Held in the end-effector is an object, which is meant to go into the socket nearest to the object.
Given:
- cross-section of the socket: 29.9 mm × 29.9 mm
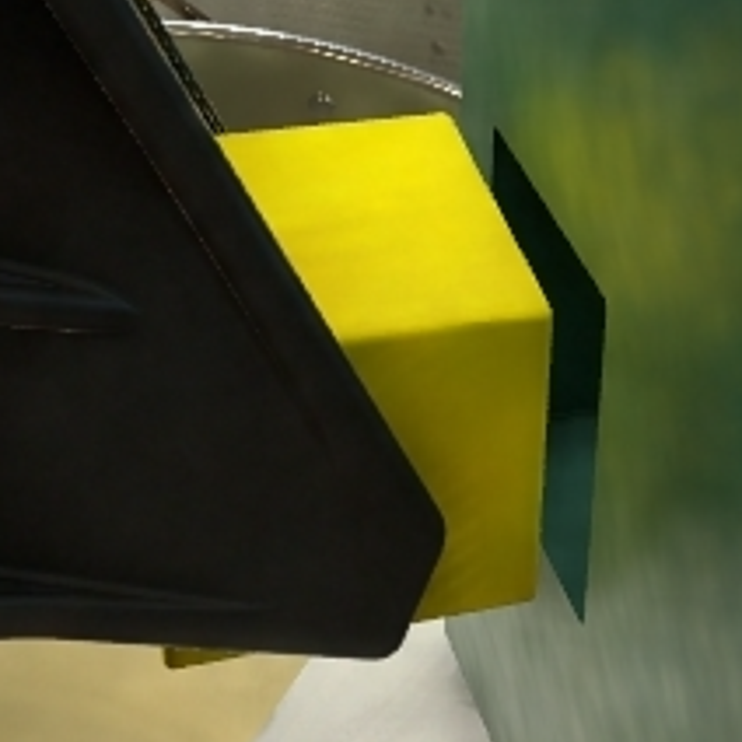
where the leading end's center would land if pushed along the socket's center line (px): [525, 350]
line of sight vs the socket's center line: 75°
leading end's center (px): [493, 354]
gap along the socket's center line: 3 mm
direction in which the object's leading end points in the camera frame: [0.91, -0.14, 0.40]

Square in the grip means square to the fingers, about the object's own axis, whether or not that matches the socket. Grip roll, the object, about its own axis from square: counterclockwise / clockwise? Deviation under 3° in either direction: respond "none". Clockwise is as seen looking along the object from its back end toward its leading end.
clockwise

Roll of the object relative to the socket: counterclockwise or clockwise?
clockwise
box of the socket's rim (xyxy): [481, 123, 607, 628]

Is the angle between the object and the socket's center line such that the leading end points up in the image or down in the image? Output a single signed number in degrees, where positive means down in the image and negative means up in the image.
-2

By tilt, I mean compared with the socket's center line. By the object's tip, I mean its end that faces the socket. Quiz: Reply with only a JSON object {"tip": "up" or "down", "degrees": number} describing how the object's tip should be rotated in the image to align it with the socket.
{"tip": "down", "degrees": 2}
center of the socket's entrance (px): [537, 370]
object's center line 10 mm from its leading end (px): [371, 371]

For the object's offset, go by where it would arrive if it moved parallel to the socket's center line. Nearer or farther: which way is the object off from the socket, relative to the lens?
Farther

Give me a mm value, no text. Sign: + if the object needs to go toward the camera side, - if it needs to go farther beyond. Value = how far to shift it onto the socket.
3
